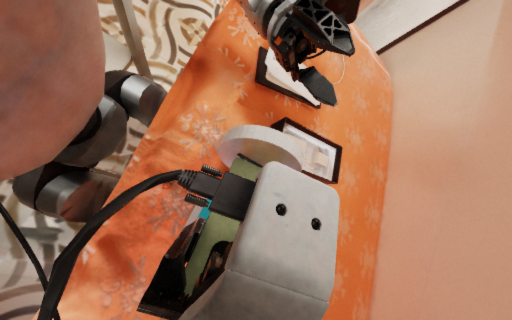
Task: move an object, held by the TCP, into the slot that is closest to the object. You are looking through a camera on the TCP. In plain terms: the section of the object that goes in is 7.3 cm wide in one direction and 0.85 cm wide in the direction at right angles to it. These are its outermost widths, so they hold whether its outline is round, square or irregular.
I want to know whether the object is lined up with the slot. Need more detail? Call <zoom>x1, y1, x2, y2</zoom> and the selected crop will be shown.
<zoom>210, 120, 310, 220</zoom>
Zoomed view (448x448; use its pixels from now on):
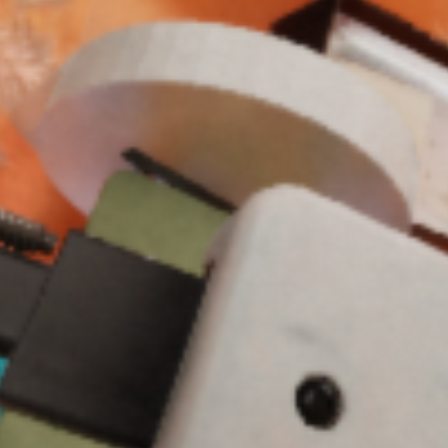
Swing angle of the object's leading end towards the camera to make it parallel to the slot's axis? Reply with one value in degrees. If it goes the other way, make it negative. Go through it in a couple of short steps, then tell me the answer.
If it were straight, the object would be seen about 64° from end-on
It's seen about 52° from end-on
Its tail end leans 64 - 52 = 12° nearer to the camera, so its leading end points further from the camera
Answer: +12
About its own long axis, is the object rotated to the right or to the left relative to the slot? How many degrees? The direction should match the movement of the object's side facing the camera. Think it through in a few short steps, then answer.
Across its leading end, its midline runs from [121, 170] to [300, 253]
Matched to the slot, that would run from [132, 157] to [286, 263]
So it's rolled about 15° to the left
Answer: 15 degrees left
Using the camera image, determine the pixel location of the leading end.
[212, 212]
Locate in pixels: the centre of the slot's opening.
[216, 203]
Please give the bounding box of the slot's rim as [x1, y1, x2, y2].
[117, 146, 306, 252]
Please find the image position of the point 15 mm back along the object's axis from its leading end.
[202, 248]
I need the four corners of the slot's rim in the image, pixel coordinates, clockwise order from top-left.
[117, 155], [131, 146], [306, 246], [289, 252]
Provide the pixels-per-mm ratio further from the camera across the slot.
1.3
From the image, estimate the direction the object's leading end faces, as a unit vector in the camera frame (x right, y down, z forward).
[0.24, -0.73, 0.65]
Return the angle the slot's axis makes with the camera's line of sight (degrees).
63
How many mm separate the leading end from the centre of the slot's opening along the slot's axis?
5.7 mm
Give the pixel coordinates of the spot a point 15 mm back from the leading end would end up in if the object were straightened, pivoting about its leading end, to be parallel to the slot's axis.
[201, 253]
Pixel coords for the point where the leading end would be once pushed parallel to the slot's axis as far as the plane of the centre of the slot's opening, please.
[217, 197]
